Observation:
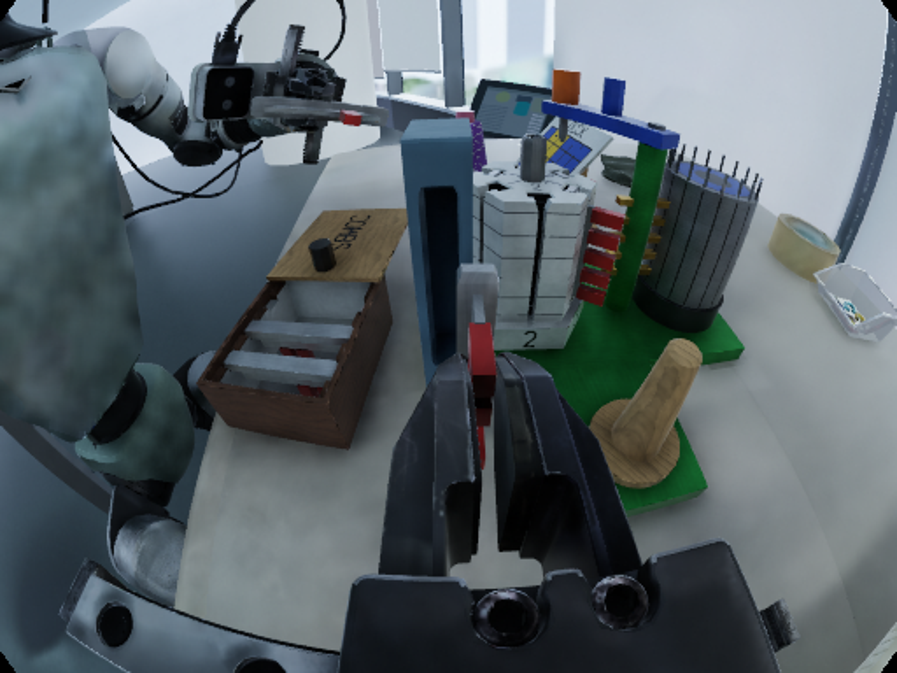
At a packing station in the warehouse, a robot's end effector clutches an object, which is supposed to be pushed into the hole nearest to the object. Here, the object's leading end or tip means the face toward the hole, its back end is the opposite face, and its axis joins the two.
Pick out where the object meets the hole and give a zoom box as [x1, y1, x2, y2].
[350, 100, 760, 510]
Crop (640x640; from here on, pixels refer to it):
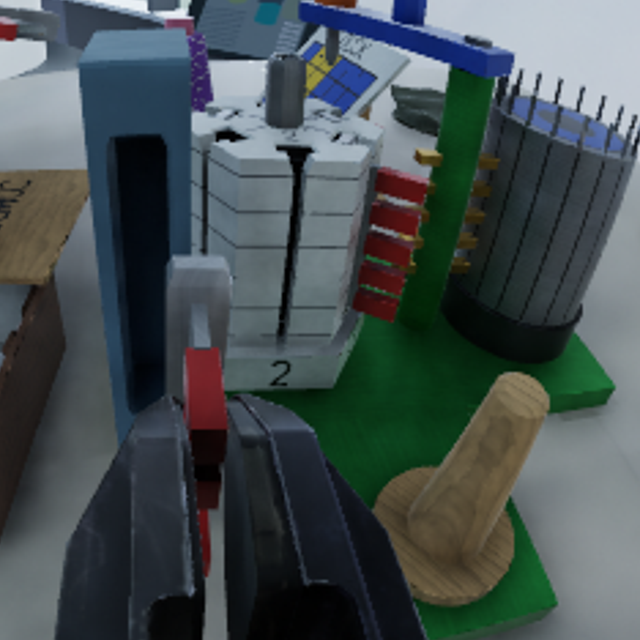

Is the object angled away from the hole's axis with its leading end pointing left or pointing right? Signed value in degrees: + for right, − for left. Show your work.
Leading end at [191, 401]
30 mm back along its center line: [198, 509]
If it were straight, that would be at [195, 508]
The difference has a component of 2.5 px right
At about 4.96 px/mm, that's 2.5 / 4.96 = 0.5 mm
Its back end leans asin(0.5 / 30) = 1° that way, so its leading end points left
Final answer: -1

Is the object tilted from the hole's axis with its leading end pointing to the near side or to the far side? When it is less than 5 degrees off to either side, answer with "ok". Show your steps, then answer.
If it were straight, the object would be seen about 47° from end-on
It's seen about 47° from end-on
Its back end leans 47 - 47 = 0°
Final answer: ok

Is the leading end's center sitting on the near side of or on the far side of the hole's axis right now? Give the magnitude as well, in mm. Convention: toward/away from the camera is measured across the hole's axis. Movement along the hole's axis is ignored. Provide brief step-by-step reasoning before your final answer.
Leading end at [191, 401], hole at [143, 298]
Gap along the axis ≈ 18.4 mm
Pushed straight in, it lands at [189, 349]
Its miss has a component of 50.9 px to the far side
Scale that way ≈ 3.13 px/mm
Offset = 50.9 / 3.13 = 16.3 mm
Final answer: 16.3 mm to the far side

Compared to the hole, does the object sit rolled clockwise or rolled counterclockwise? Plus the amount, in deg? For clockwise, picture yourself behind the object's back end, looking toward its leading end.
1 degree clockwise

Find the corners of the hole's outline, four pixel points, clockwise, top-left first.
[104, 136], [166, 134], [172, 414], [128, 415]

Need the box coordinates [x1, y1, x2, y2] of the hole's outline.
[104, 134, 172, 415]

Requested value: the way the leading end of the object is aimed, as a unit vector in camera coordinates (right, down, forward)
[0.00, -0.69, 0.72]

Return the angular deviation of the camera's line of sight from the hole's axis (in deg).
37
